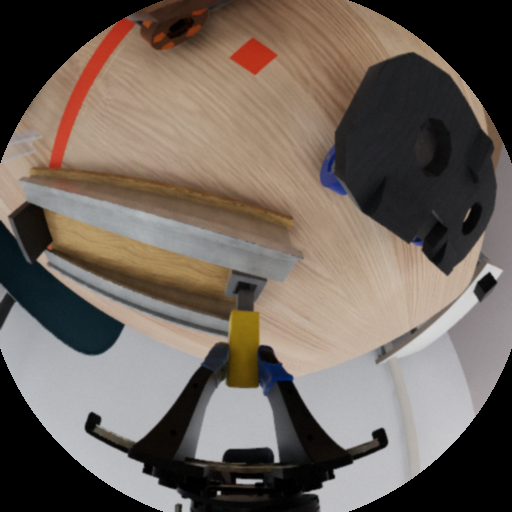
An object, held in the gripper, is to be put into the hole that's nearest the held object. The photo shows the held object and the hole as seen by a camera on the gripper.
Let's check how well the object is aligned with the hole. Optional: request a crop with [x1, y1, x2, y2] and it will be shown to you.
[190, 250, 290, 350]
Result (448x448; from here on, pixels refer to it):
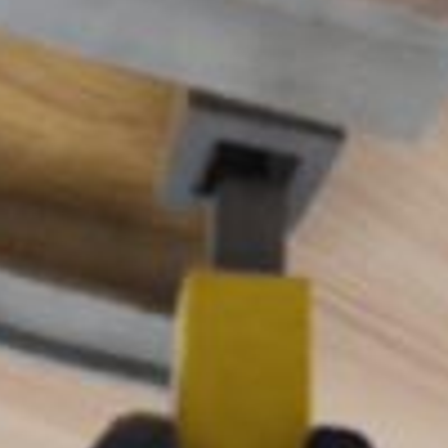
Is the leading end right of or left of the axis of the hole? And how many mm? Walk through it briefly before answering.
Leading end at (247, 190), hole at (245, 176)
Gap along the axis ≈ 3.1 mm
Pushed straight in, it lands at (247, 177)
Its miss has a component of 2.3 px right
Scale that way ≈ 5.62 px/mm
Offset = 2.3 / 5.62 = 0.4 mm
So: right, 0.4 mm
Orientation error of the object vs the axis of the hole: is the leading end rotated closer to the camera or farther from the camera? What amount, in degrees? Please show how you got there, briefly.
If it were straight, the object would be seen about 52° from end-on
It's seen about 64° from end-on
Its tail end leans 64 - 52 = 12° farther from the camera, so its leading end points closer to the camera
So: closer, 12 degrees
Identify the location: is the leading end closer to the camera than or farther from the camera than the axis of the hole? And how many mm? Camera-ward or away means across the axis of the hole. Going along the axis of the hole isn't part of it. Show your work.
Leading end at (247, 190), hole at (245, 176)
Gap along the axis ≈ 3.1 mm
Pushed straight in, it lands at (247, 177)
Its miss has a component of 1.3 px farther from the camera
Scale that way ≈ 3.52 px/mm
Offset = 1.3 / 3.52 = 0.4 mm
So: farther, 0.4 mm
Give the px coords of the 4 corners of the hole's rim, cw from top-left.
(215, 140), (299, 158), (273, 207), (194, 192)
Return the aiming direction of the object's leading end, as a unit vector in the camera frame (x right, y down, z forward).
[0.02, -0.79, 0.61]
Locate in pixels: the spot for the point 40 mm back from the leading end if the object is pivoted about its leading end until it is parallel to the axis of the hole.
(243, 400)
